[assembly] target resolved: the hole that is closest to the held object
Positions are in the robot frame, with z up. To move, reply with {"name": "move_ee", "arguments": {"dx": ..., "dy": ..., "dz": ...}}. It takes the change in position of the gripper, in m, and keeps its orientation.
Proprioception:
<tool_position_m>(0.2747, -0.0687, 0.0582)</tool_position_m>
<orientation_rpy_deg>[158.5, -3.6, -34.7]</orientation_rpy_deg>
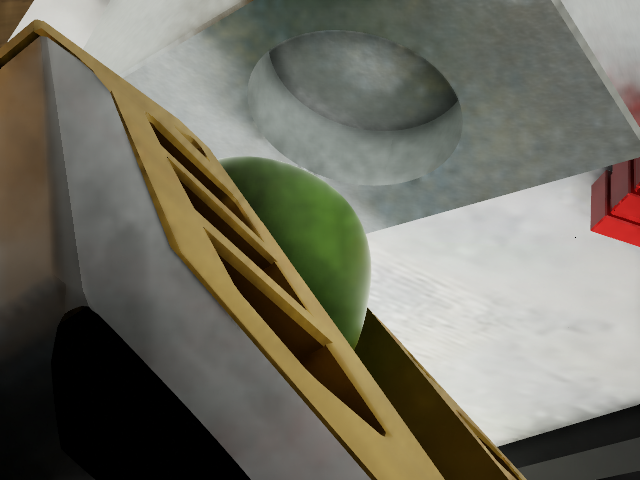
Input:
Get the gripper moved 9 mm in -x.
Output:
{"name": "move_ee", "arguments": {"dx": -0.0090, "dy": 0.0000, "dz": 0.0000}}
